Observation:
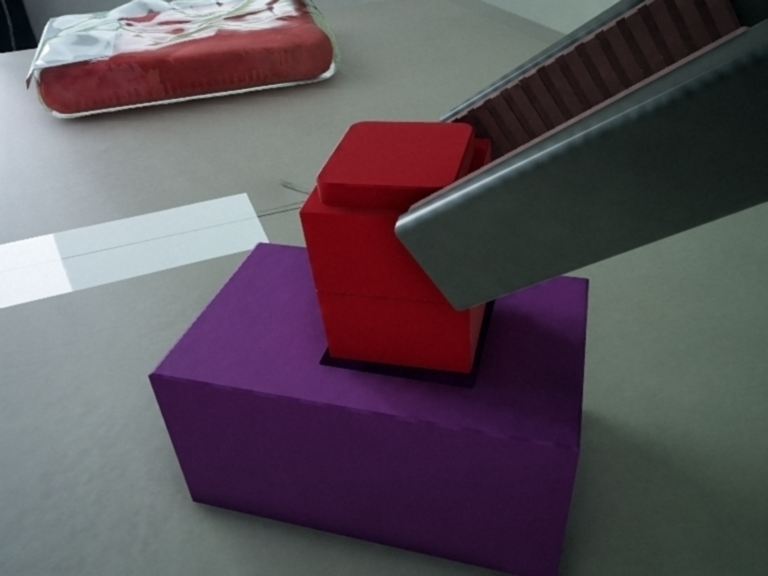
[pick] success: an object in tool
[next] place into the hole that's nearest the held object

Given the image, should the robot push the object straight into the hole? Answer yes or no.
No. Tilt the object's tail end 3 degrees right and 3 degrees to the far side, pivoting on its leading end. Then slide it straight in.

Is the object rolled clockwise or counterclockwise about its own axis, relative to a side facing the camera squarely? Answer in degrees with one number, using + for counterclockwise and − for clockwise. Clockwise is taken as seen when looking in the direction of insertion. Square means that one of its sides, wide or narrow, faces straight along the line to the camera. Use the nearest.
-17

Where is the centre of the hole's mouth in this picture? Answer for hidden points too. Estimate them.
(412,326)

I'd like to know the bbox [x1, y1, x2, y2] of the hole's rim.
[318, 277, 496, 389]

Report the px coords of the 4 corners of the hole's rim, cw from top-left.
(364,277), (496,293), (473,389), (318,364)

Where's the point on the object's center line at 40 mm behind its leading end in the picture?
(399,165)

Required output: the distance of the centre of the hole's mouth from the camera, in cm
15.5 cm

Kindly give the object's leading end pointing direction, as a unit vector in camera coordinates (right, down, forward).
[0.10, 0.77, 0.62]

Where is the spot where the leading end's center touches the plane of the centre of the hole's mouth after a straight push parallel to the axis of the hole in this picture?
(414,326)

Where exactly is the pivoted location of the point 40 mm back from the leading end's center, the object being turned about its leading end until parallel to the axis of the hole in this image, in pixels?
(409,159)
